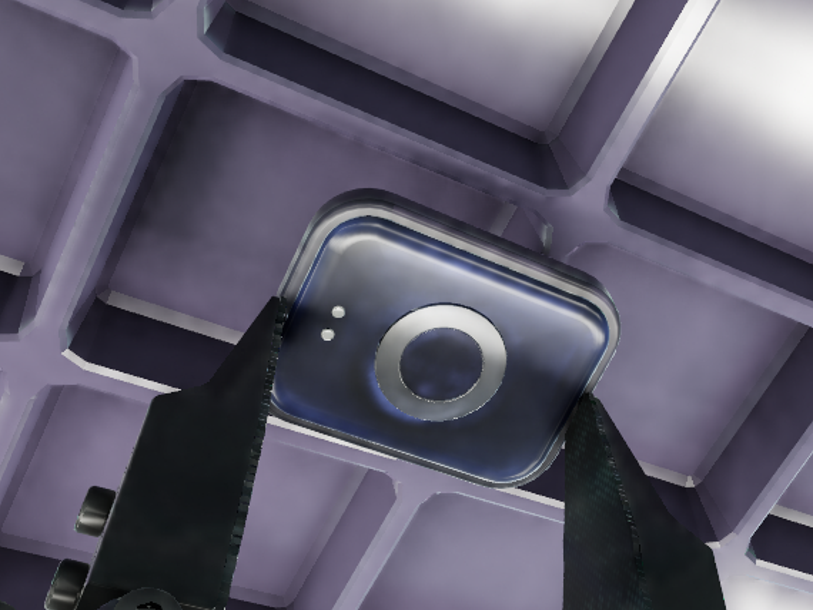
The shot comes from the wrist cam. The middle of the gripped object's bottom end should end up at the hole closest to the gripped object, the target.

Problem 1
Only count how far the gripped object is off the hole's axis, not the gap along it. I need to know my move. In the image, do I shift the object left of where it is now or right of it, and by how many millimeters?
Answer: Left of it, 19.4 mm
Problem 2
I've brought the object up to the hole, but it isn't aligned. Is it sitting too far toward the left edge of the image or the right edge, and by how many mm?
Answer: The right edge, 19.4 mm
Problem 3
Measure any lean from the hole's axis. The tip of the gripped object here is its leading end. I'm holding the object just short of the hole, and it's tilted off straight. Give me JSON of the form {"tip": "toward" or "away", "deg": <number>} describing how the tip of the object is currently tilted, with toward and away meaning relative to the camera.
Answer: {"tip": "away", "deg": 6}
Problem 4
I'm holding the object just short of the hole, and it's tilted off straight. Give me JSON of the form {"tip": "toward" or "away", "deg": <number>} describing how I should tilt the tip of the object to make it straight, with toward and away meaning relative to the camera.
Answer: {"tip": "toward", "deg": 6}
